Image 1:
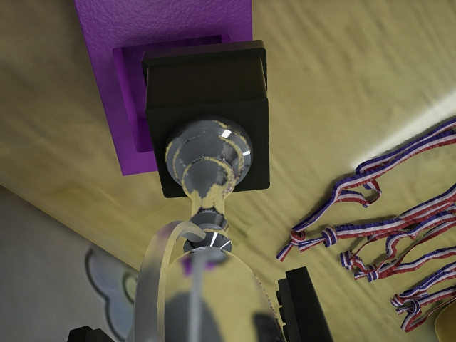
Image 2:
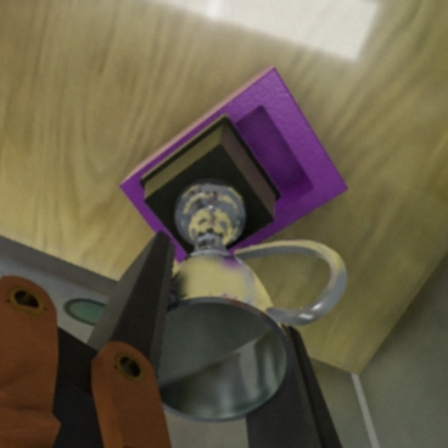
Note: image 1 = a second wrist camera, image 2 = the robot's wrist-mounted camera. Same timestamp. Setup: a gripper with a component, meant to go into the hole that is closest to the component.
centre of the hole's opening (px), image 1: (179, 97)
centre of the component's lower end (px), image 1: (209, 103)
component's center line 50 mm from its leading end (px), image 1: (213, 179)
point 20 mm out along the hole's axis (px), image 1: (182, 119)
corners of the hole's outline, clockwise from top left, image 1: (111, 48), (229, 33), (236, 139), (136, 153)
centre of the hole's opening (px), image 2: (242, 178)
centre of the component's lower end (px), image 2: (210, 184)
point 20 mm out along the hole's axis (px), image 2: (242, 188)
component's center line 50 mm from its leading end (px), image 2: (208, 224)
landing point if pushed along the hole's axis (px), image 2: (213, 171)
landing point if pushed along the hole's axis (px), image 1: (202, 74)

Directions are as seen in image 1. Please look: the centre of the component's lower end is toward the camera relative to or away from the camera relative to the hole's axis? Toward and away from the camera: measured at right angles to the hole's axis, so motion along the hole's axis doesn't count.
toward

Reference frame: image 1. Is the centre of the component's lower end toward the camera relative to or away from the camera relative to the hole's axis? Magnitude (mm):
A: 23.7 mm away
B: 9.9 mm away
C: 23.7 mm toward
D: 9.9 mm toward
D

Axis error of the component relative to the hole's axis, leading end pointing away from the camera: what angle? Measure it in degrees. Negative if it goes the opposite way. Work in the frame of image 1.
-0.2

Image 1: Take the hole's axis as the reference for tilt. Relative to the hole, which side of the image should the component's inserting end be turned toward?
Left

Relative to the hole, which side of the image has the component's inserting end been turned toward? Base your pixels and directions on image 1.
Right

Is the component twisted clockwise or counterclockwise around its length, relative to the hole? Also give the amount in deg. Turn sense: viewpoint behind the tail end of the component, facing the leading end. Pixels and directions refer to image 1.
counterclockwise, 0.4°

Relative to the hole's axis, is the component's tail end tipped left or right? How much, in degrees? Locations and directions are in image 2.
right, 3.7°

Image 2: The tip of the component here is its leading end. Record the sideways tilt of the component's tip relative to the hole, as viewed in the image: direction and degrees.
Left, 3.7°
